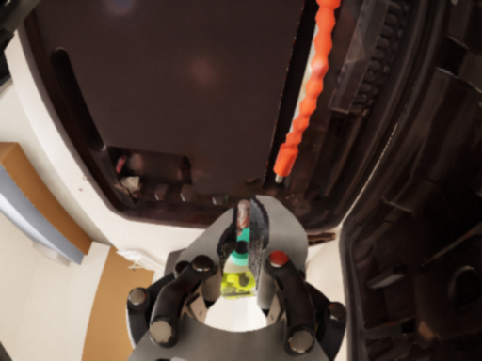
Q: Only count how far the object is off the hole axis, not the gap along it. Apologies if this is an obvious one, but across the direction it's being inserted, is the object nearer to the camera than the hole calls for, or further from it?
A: further
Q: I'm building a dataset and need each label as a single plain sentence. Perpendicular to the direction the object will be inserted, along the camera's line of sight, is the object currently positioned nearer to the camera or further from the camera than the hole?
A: It is positioned further from the camera.
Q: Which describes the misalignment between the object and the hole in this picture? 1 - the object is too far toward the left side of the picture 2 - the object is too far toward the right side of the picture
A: 2
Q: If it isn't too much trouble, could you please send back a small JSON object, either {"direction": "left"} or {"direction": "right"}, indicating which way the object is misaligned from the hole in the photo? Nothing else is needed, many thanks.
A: {"direction": "right"}
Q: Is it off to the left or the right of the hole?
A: right
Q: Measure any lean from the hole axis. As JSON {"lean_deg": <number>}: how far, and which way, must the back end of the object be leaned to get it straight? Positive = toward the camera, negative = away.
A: {"lean_deg": 6}
